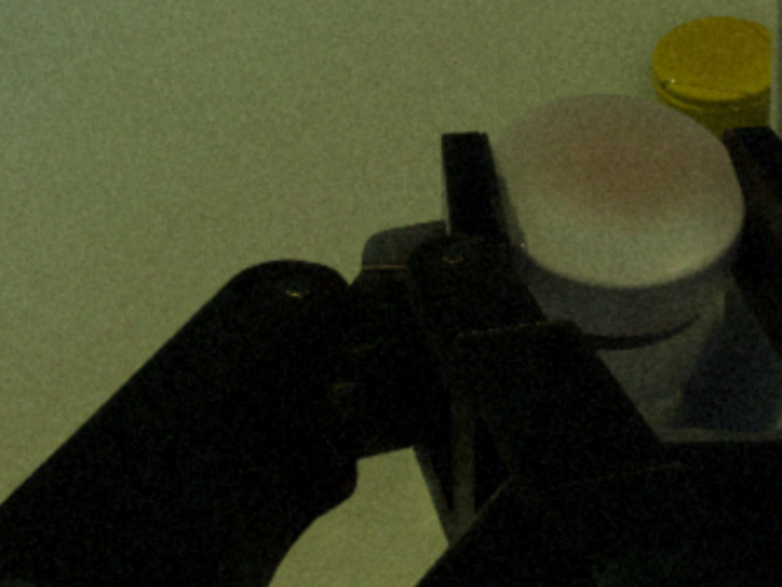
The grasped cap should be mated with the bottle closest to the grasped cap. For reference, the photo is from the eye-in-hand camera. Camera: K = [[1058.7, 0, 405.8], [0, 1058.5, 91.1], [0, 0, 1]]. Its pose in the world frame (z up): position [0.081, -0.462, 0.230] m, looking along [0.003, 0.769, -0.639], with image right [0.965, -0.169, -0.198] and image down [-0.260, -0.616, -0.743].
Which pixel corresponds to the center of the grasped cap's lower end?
(605, 232)

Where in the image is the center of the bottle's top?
(611, 259)

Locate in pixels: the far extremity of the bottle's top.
(602, 182)

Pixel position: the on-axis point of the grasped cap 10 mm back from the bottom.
(611, 189)

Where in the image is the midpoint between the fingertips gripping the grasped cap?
(600, 186)

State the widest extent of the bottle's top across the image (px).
217

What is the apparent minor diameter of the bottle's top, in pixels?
167

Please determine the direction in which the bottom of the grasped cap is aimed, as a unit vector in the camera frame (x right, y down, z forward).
[0.04, 0.74, 0.68]

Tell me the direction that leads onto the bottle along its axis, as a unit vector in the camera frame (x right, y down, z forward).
[0.20, 0.74, 0.64]

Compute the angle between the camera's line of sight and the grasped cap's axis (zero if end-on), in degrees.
40

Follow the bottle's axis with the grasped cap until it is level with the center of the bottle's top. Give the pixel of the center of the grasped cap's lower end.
(609, 259)

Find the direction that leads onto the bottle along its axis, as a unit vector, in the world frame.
[0.00, 0.00, -1.00]

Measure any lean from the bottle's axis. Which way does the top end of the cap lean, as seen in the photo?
Right

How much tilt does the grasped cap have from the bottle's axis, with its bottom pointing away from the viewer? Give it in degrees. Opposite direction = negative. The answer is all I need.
1

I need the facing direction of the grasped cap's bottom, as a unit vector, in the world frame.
[-0.15, 0.06, -0.99]

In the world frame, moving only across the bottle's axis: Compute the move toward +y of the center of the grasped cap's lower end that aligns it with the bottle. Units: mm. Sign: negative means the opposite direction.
-0.2
